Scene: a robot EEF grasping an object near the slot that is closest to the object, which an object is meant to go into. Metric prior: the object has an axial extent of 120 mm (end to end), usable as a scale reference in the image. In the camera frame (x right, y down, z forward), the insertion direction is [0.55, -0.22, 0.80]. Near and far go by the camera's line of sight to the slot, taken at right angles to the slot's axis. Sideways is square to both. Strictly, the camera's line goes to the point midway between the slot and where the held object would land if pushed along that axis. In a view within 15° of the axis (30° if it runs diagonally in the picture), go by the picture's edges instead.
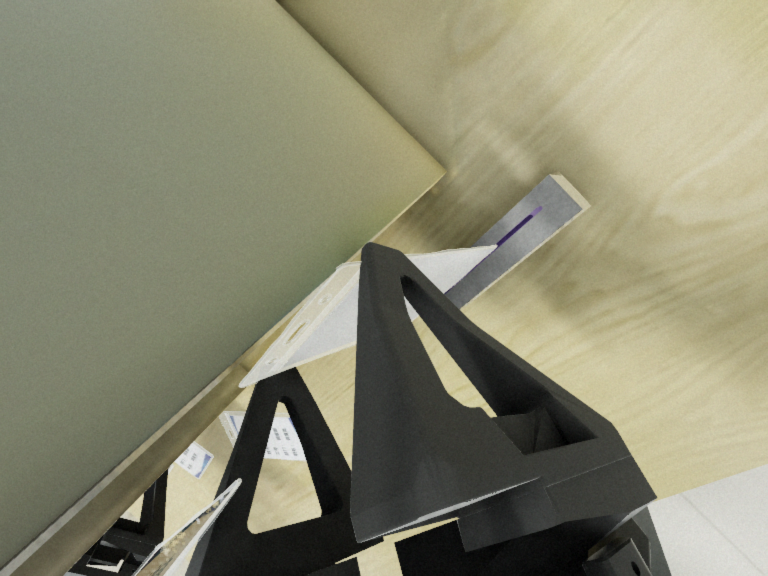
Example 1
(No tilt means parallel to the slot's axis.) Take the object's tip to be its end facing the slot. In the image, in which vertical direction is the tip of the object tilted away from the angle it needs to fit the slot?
Down
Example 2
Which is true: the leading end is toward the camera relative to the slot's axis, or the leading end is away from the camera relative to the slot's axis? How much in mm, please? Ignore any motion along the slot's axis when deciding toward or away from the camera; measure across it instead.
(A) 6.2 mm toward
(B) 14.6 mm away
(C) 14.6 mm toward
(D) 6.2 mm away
B
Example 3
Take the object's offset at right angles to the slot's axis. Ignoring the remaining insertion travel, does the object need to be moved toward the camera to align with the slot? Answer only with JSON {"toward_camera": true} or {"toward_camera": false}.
{"toward_camera": true}
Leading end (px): (450, 287)
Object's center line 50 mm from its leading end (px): (400, 302)
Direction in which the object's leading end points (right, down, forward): [0.60, -0.14, 0.78]
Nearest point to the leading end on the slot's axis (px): (466, 266)
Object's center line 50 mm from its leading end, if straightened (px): (406, 310)
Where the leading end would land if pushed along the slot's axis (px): (467, 278)
